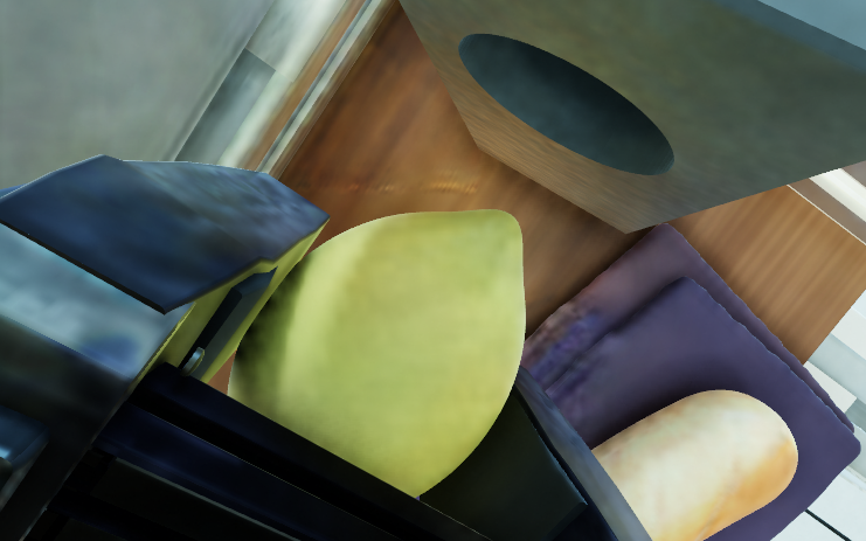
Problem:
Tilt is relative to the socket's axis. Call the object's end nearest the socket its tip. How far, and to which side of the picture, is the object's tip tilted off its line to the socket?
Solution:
11° to the right
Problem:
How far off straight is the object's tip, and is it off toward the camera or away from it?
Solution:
7°, toward the camera
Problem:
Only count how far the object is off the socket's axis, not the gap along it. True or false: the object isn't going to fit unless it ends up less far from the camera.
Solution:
True
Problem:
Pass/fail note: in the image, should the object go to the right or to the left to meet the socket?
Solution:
To the left
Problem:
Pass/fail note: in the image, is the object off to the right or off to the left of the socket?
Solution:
Off to the right
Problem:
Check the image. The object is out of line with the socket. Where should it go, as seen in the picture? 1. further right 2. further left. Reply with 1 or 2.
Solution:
2
